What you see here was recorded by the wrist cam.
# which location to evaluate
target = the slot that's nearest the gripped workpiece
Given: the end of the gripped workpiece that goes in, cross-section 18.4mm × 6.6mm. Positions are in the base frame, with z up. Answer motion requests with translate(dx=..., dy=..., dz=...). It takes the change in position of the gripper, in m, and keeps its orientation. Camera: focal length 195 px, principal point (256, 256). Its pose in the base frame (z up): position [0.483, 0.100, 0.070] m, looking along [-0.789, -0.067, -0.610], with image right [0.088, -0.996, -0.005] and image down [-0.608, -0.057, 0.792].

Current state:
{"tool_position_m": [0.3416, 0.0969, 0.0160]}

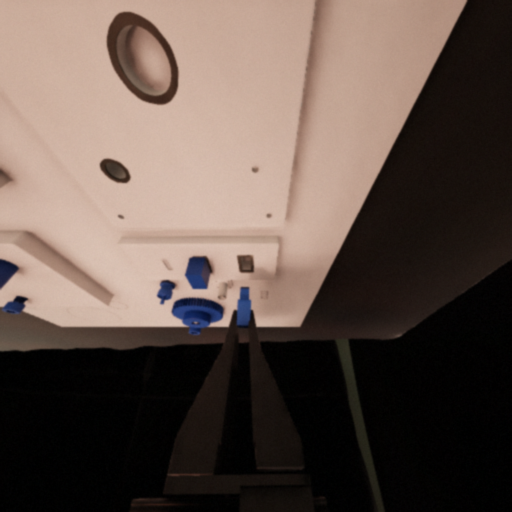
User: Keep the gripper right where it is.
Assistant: translate(dx=0.0000, dy=0.0000, dz=0.0000)
